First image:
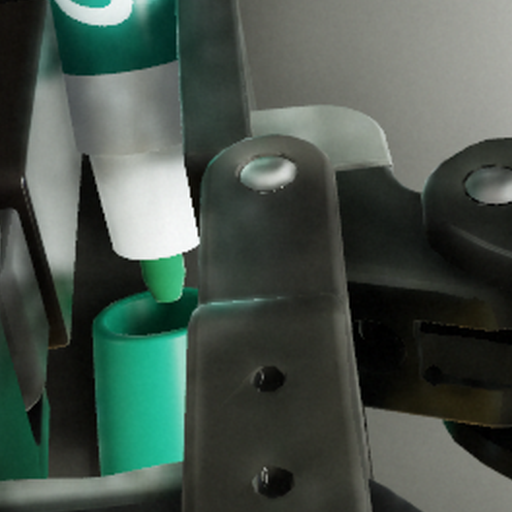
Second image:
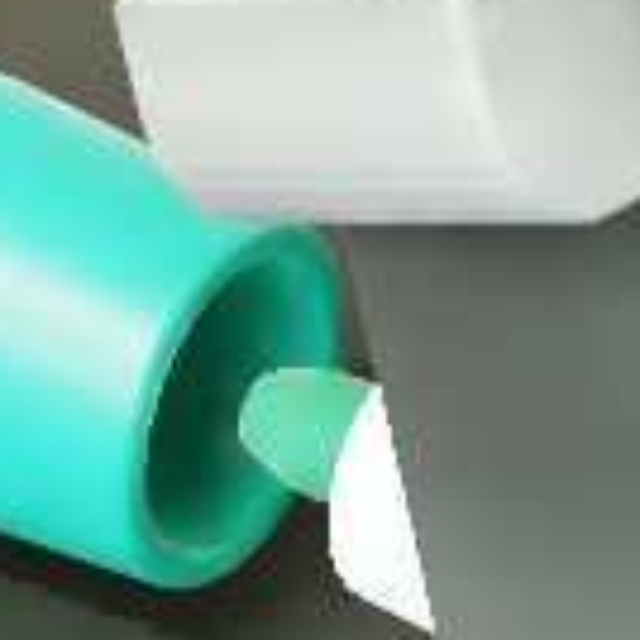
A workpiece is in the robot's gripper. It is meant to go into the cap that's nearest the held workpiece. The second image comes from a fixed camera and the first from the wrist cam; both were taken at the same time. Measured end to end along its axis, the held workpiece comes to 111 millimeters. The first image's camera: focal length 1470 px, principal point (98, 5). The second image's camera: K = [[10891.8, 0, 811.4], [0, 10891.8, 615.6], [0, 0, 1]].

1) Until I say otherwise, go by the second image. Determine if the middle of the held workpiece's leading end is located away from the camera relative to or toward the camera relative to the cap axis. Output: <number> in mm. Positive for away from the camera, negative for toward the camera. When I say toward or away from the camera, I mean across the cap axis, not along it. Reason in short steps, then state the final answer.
The second image: leading end at (258, 407), cap at (238, 405)
The first image: leading end at (168, 298), cap at (156, 313)
Let g be the gap along the axis, d the offset away from the second image's camera, and s the offset downward in the second image
s ≈ -0.2 mm
In the second image it looks 0.8 mm out along the axis: 0.87 g + 0.49 d = 0.8
In the first image it looks 1.7 mm across the axis (right is positive): -0.75 d + 0.66 s = 1.7
Solving: g = 2.3 mm, d = -2.4 mm
So: -2.4
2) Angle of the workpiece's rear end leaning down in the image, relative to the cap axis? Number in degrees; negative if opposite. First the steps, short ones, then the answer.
Leading end at (258, 407)
10 mm back along its center line: (461, 487)
If it were straight, that would be at (462, 484)
The difference has a component of 3.0 px down in the image
At about 24.78 px/mm, that's 3.0 / 24.78 = 0.1 mm
Its rear end leans asin(0.1 / 10) = 1° that way, so its leading end points up in the image
So: 1
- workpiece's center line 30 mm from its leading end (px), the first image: (128, 61)
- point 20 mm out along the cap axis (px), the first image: (130, 159)
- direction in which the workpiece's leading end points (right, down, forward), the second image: [-0.84, -0.33, 0.43]
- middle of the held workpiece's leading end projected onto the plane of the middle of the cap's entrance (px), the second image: (213, 390)
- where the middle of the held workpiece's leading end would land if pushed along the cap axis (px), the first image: (170, 316)
